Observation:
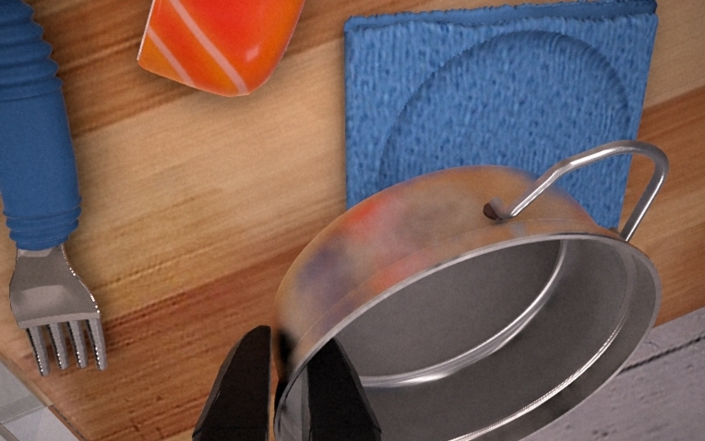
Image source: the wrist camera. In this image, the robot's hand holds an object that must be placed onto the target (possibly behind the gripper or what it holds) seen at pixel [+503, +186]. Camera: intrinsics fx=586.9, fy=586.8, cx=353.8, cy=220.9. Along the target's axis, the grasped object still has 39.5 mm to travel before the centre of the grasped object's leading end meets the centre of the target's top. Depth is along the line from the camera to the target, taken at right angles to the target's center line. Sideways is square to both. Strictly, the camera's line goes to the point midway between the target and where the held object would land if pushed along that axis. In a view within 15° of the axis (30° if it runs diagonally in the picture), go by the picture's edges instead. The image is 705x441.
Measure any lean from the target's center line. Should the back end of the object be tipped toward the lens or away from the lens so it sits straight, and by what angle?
Toward the lens, 11°

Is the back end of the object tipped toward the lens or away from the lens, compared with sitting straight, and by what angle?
Away from the lens, 11°
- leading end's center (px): (427, 288)
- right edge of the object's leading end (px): (566, 201)
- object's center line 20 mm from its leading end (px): (456, 345)
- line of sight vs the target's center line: 39°
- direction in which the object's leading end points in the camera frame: [-0.28, -0.66, 0.69]
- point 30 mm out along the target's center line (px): (546, 231)
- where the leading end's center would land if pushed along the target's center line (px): (388, 218)
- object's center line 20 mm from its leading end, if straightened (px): (454, 335)
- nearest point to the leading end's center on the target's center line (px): (563, 248)
